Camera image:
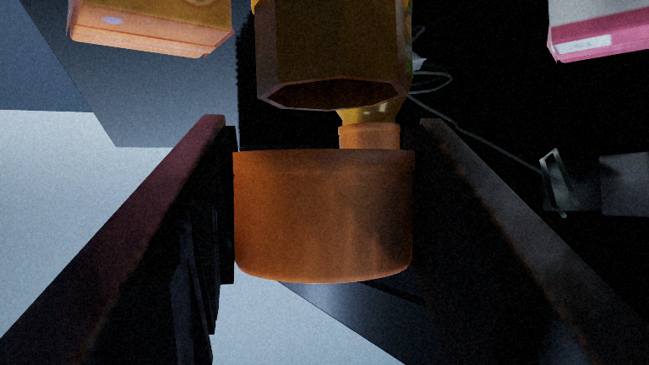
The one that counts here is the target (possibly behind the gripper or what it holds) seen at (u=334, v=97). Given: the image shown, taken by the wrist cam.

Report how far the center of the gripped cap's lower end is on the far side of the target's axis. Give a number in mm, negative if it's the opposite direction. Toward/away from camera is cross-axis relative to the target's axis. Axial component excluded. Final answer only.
0.2

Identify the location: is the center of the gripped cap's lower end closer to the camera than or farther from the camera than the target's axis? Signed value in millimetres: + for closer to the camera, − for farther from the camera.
-0.2

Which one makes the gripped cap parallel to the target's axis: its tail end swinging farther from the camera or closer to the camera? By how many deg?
Closer, 3°

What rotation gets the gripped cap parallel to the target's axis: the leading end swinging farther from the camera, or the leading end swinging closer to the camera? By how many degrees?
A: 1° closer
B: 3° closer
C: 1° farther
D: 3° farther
D

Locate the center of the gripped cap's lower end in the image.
[322, 153]

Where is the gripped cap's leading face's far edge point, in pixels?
[323, 155]

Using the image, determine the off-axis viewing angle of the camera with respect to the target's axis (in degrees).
78°

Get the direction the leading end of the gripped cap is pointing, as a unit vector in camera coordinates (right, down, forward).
[-0.01, -1.00, -0.03]

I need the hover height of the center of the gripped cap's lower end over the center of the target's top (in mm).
9.4 mm

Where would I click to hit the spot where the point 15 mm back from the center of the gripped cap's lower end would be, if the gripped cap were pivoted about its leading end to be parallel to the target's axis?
[325, 241]

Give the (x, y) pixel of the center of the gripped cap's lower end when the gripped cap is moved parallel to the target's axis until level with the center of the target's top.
[320, 98]

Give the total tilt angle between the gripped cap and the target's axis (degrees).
3°
